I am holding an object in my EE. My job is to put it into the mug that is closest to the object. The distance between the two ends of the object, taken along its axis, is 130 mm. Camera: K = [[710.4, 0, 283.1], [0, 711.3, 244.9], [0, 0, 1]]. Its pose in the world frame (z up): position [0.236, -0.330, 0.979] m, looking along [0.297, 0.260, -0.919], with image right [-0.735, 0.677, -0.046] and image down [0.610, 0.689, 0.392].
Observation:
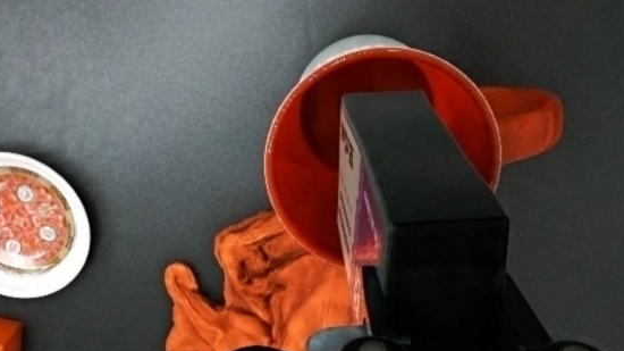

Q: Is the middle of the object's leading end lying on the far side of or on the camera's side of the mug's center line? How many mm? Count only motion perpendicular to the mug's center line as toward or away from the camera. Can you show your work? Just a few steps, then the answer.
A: Leading end at (377, 160), mug at (381, 168)
Gap along the axis ≈ 0.6 mm
Pushed straight in, it lands at (377, 160)
Its miss has a component of 9.2 px towards the camera
Scale that way ≈ 2.5 px/mm
Offset = 9.2 / 2.5 = 3.7 mm
So: Camera's side, 3.7 mm
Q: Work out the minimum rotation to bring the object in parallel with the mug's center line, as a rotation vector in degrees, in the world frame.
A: [2, 1, 0]
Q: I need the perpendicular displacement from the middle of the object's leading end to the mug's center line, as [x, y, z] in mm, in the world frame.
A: [0.9, 3.6, 0.0]
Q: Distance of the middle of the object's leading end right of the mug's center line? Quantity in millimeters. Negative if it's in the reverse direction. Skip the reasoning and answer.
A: -0.7
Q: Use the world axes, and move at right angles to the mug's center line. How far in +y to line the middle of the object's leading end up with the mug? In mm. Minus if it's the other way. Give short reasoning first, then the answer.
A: Move right ≈ 0.7 mm, along [-0.91, 0.43, 0.00]
Move away from the camera ≈ 3.7 mm, along [0.43, 0.91, 0.00]
y: 0.7 × 0.43 + 3.7 × 0.91 = 3.7 mm
So: +3.7
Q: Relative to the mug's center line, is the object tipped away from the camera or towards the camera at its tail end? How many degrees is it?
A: Away, 1°
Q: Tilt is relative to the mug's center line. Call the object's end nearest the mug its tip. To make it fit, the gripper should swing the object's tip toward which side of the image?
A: Right
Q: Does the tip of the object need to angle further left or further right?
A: Further right
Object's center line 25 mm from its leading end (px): (385, 181)
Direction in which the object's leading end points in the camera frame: [0.01, -0.40, 0.92]
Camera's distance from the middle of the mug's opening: 27.7 cm
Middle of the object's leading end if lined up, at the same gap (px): (381, 168)
